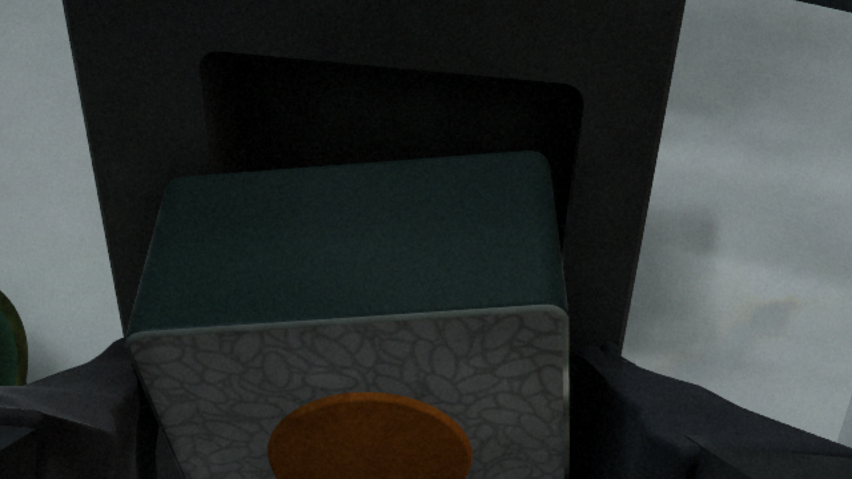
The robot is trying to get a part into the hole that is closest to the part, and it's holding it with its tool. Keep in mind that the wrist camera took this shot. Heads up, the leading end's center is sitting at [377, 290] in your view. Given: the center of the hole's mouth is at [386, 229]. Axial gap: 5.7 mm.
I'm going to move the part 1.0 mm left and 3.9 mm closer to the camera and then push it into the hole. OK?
No. Tilt the part's rear end 10° left and 5° closer to the camera, pivoting on its leading end. Twist it 7° clockwise, as seen from its rear end. Then make that move, and slide it straight in.
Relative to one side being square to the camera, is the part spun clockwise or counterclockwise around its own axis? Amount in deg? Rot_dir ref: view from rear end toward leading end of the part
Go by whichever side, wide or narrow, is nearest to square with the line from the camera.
Counterclockwise, 9°
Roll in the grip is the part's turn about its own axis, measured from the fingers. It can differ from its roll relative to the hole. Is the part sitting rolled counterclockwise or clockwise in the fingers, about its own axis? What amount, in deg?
Counterclockwise, 12°
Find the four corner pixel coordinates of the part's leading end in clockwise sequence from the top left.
[162, 169], [548, 139], [553, 390], [244, 408]
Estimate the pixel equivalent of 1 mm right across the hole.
9.3
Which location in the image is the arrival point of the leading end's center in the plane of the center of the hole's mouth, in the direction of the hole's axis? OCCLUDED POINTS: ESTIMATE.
[386, 259]
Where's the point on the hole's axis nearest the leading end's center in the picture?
[377, 260]
